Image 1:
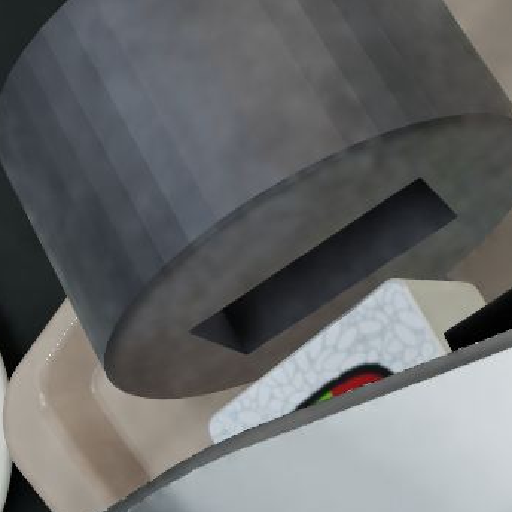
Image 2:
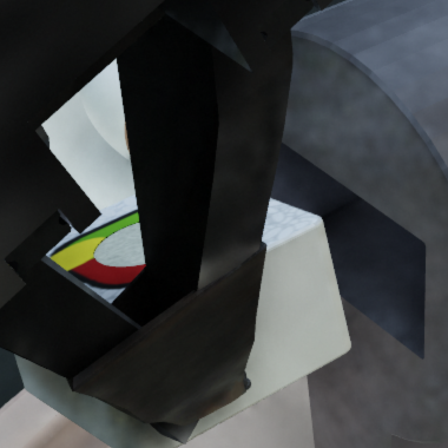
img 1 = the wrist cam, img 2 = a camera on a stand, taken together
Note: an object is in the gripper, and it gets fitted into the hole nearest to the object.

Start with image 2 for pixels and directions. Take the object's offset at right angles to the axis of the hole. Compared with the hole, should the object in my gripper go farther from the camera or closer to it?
It should go closer to the camera.
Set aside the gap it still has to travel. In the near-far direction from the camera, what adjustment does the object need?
Move it nearer the camera.
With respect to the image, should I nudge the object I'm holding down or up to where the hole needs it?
down
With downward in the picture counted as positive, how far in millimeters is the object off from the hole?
-3.4 mm
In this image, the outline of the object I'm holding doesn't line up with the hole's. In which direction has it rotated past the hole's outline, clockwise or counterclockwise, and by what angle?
Counterclockwise, 16°.
